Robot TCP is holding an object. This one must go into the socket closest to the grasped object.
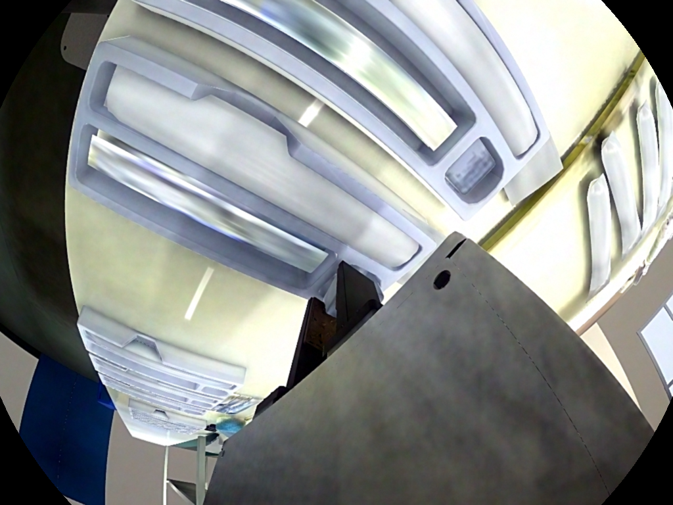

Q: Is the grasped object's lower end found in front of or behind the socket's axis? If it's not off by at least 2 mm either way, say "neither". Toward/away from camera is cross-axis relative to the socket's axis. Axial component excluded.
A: in front

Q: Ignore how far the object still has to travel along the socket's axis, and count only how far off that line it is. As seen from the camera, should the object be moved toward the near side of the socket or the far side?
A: far

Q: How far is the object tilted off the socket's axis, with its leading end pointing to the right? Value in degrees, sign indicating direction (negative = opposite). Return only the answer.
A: -3

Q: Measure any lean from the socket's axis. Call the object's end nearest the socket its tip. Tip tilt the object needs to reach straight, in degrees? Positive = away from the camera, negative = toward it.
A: -11°

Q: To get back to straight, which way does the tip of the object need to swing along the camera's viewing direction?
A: Toward the camera
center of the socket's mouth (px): (350, 287)
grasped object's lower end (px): (350, 290)
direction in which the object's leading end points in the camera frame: [-0.14, -0.49, 0.86]
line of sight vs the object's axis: 40°
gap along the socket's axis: 0.0047 m
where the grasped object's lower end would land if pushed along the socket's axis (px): (349, 285)
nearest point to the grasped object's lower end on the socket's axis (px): (351, 292)
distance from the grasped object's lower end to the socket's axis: 0.0030 m
